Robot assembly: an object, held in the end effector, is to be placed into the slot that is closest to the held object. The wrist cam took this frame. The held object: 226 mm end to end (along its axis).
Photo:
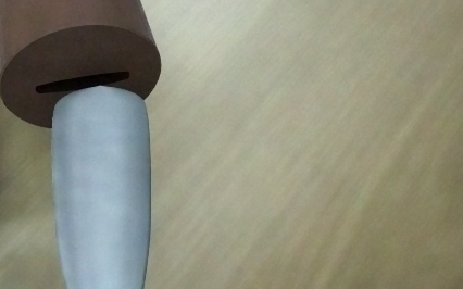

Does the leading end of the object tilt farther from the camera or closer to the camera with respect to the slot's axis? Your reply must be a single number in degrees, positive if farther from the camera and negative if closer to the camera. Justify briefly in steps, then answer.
If it were straight, the object would be seen about 52° from end-on
It's seen about 51° from end-on
Its back end leans 52 - 51 = 1° closer to the camera, so its leading end points farther from the camera
=> +1

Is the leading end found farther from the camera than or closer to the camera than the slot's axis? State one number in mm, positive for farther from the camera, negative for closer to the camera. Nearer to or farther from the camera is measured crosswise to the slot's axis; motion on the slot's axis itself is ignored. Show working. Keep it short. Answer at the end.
Leading end at x=100, y=87, slot at x=83, y=82
Gap along the axis ≈ 10.6 mm
Pushed straight in, it lands at x=93, y=56
Its miss has a component of 23.6 px closer to the camera
Scale that way ≈ 2.4 px/mm
Offset = 23.6 / 2.4 = 9.8 mm
=> -9.8

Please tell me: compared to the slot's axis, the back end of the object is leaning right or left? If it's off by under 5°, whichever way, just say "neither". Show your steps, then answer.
Leading end at x=100, y=87
30 mm back along its center line: x=102, y=196
If it were straight, that would be at x=127, y=193
The difference has a component of 25.2 px left
At about 4.68 px/mm, that's 25.2 / 4.68 = 5.4 mm
Its back end leans asin(5.4 / 30) = 10° that way, so its leading end points right
=> left
